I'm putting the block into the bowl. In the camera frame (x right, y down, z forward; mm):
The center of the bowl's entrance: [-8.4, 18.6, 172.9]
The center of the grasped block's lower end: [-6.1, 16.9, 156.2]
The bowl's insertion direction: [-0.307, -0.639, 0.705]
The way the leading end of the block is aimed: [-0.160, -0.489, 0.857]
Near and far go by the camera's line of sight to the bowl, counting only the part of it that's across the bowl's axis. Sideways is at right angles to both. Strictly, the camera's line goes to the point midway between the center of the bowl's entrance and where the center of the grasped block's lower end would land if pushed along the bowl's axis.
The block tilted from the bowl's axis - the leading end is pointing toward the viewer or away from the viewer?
away

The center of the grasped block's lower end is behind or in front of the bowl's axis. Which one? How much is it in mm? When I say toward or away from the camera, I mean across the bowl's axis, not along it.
in front, 12.4 mm

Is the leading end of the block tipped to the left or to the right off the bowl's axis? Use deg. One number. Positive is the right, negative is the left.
5
